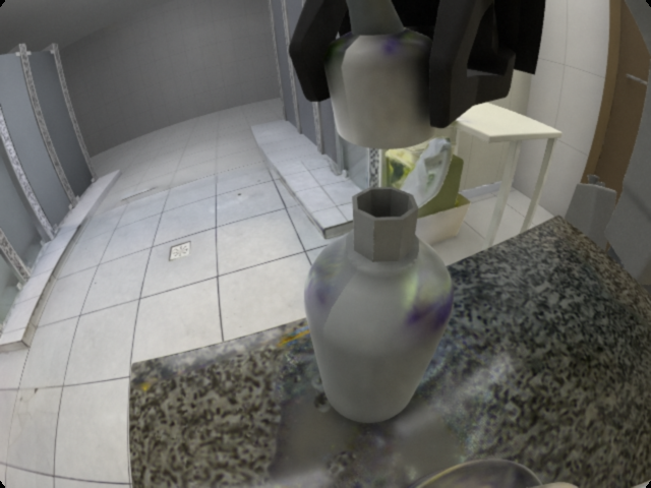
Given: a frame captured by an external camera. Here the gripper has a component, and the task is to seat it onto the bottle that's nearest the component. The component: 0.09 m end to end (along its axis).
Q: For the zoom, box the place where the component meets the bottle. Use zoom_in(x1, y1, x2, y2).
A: zoom_in(240, 0, 580, 340)
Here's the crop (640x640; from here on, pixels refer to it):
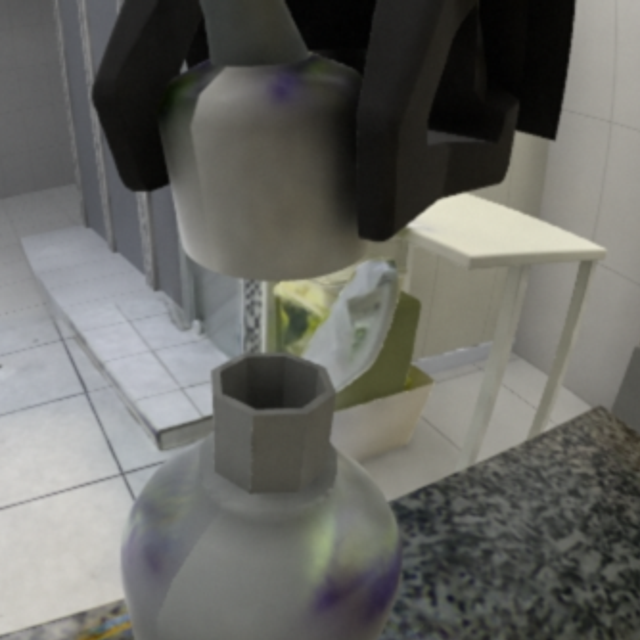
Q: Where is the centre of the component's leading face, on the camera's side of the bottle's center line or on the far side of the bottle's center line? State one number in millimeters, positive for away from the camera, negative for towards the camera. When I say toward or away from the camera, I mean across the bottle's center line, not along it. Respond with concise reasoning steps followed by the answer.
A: Leading end at x=276, y=229, bottle at x=272, y=380
Gap along the axis ≈ 24.2 mm
Pushed straight on, it lands at x=273, y=386
Its miss has a component of 6.0 px towards the camera
Scale that way ≈ 3.36 px/mm
Offset = 6.0 / 3.36 = 1.8 mm
Answer: -1.8
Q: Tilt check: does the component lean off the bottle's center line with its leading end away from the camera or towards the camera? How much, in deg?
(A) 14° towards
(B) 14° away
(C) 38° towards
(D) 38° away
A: B
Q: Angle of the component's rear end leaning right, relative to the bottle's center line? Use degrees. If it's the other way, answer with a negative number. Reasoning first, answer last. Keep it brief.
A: Leading end at x=276, y=229
20 mm back along its center line: x=263, y=80
If it were straight, that would be at x=273, y=77
The difference has a component of 9.5 px left
At about 8.7 px/mm, that's 9.5 / 8.7 = 1.1 mm
Its rear end leans asin(1.1 / 20) = 3° that way, so its leading end points right
Answer: -3
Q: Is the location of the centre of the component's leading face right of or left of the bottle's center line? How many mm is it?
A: 0.2 mm right
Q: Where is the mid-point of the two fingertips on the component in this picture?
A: x=236, y=157
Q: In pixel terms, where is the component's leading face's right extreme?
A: x=372, y=230
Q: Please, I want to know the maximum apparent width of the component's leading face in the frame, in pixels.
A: 193
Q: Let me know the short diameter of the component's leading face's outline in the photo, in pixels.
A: 90
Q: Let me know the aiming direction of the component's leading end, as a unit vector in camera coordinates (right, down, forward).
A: [0.18, 0.60, 0.78]
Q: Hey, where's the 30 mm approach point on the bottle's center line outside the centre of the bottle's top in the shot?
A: x=275, y=184
